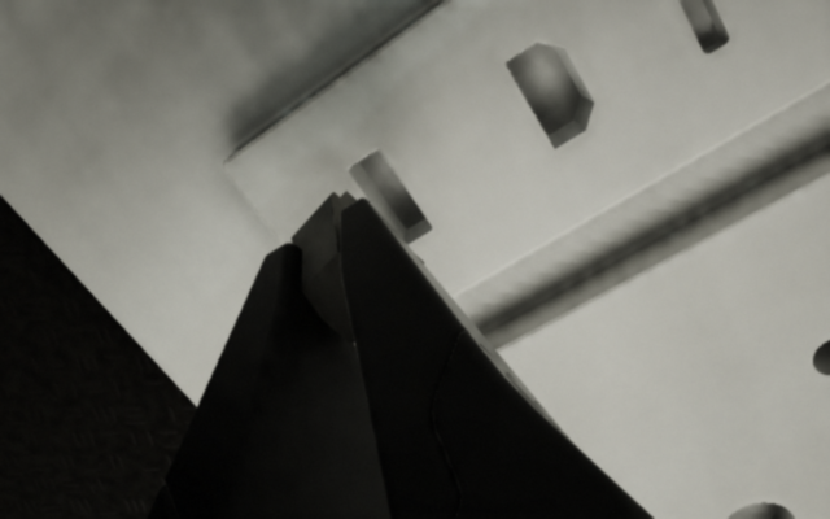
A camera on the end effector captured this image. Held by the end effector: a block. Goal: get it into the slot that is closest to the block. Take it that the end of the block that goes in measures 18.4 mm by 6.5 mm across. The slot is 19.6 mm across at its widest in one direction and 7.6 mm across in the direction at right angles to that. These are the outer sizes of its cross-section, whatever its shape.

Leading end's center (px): (373, 240)
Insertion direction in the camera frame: [0.06, -0.37, 0.93]
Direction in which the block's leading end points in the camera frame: [0.09, -0.33, 0.94]
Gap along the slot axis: 17.4 mm
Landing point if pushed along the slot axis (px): (384, 210)
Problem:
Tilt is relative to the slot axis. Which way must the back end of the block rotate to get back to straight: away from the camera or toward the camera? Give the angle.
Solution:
Away from the camera, 2°
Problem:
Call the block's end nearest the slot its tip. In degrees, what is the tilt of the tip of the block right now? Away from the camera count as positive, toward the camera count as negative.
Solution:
+2°
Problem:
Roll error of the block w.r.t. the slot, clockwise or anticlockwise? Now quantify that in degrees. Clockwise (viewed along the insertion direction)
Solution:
Anticlockwise, 13 degrees
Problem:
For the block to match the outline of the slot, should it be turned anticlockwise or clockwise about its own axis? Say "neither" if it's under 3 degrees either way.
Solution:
Clockwise
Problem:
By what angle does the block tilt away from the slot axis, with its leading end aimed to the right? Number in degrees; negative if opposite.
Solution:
+2
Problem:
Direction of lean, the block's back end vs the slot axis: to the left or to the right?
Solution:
Left
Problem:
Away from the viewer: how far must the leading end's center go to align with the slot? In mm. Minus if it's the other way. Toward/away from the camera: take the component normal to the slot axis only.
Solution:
-2.6
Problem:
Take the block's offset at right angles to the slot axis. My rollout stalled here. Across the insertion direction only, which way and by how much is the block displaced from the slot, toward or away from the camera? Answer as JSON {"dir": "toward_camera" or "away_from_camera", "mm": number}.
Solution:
{"dir": "away_from_camera", "mm": 2.6}
